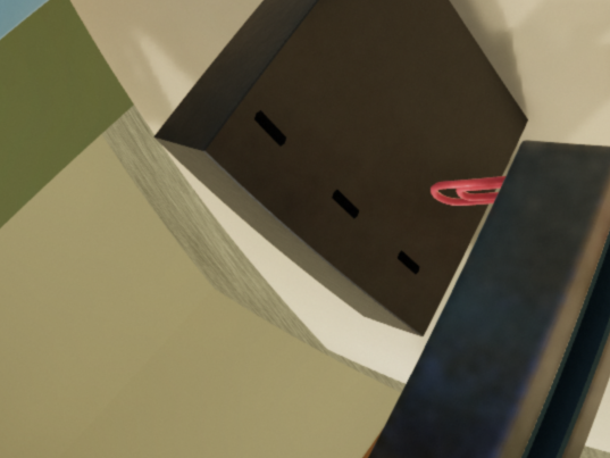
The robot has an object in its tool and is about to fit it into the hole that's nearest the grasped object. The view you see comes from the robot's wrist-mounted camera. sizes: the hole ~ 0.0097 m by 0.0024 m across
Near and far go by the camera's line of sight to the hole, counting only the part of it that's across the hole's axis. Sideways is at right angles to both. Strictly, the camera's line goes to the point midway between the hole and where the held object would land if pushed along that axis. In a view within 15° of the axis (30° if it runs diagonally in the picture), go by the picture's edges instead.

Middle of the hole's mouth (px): (345, 204)
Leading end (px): (433, 195)
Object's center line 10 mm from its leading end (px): (475, 192)
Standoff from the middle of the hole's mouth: 24 mm
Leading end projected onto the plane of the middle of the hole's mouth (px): (352, 180)
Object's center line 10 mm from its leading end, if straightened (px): (472, 201)
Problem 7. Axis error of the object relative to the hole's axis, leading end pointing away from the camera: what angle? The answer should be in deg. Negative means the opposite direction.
-5.0
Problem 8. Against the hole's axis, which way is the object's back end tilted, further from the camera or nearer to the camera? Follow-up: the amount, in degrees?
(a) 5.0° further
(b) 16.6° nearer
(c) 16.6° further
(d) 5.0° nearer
a
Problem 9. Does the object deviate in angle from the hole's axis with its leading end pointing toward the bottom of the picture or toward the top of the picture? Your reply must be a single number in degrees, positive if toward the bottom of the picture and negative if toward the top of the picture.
11.2
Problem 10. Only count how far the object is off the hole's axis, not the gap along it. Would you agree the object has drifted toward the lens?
No
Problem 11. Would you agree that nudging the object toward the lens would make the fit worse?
No
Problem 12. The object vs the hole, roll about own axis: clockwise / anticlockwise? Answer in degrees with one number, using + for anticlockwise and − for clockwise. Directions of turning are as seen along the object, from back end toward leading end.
3.9
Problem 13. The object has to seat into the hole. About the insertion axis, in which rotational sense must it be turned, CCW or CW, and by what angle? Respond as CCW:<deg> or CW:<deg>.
CW:3.9
